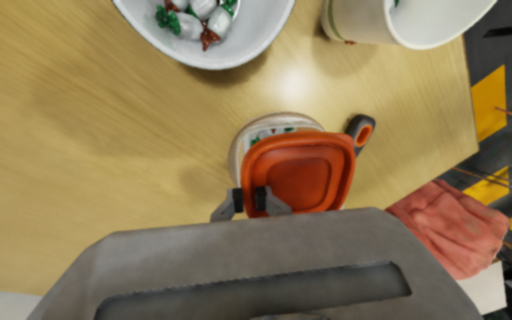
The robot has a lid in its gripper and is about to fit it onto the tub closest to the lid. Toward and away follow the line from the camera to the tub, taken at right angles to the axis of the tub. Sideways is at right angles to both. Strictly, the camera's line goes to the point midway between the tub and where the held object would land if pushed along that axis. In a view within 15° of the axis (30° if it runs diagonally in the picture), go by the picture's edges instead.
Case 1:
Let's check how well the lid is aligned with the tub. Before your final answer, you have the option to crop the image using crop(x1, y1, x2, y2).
crop(210, 60, 400, 250)
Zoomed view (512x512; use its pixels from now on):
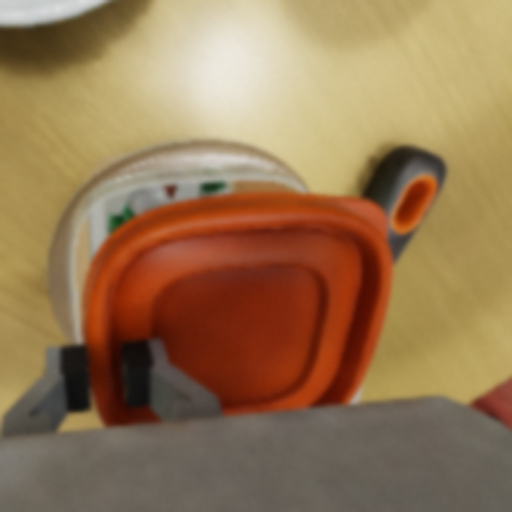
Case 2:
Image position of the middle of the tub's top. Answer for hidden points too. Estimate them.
x=193, y=292
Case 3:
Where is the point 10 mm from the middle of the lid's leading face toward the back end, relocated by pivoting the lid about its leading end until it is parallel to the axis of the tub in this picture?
x=243, y=344
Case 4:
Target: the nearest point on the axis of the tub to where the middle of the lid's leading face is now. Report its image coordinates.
x=212, y=330
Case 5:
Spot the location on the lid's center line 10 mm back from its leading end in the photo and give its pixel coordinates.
x=242, y=343
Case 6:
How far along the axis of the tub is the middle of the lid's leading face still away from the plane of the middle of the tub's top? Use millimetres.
25.6 mm
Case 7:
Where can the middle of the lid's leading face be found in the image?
x=234, y=327
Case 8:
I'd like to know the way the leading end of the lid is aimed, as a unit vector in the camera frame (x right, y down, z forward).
[-0.11, -0.48, 0.87]
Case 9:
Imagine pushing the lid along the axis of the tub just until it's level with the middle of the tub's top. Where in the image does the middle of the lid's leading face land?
x=213, y=291
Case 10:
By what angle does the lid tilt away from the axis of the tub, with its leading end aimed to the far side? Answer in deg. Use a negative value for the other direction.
4
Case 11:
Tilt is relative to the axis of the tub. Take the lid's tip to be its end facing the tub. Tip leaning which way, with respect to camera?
Away from the camera.
